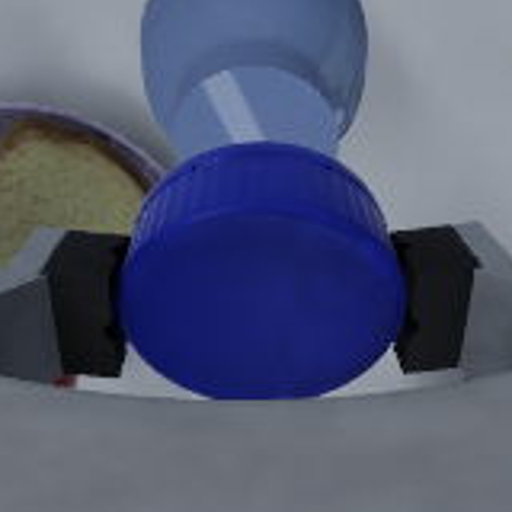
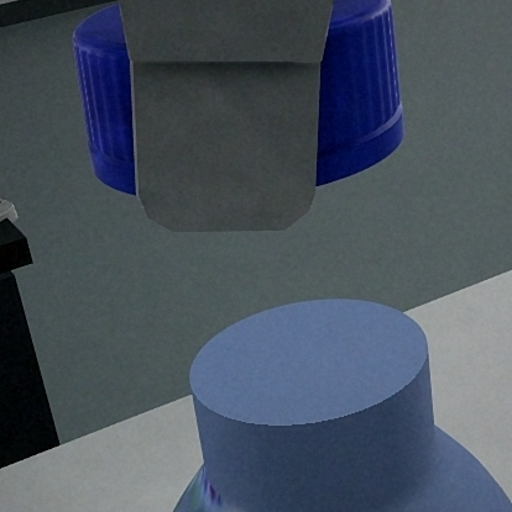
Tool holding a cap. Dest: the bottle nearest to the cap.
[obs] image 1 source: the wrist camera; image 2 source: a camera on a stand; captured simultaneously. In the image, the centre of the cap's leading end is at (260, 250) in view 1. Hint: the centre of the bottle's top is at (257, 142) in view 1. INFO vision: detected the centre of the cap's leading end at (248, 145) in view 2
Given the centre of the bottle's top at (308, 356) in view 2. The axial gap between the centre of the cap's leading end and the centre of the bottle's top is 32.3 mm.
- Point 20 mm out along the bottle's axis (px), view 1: (259, 192)
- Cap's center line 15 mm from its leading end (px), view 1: (260, 309)
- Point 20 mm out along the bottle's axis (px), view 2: (290, 227)
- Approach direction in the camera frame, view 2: [0.13, 0.89, 0.44]
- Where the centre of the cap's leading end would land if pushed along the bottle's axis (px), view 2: (282, 359)
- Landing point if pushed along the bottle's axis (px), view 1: (256, 157)
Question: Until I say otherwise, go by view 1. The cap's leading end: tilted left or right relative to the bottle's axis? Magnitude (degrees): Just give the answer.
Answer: Right, 1°
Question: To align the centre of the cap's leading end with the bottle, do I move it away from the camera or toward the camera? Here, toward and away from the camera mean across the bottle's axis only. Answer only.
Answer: Toward
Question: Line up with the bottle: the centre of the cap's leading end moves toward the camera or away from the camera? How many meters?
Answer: Toward, 0.0038 m
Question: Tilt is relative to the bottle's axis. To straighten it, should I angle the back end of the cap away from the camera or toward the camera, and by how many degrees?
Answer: Away from the camera, 2 degrees
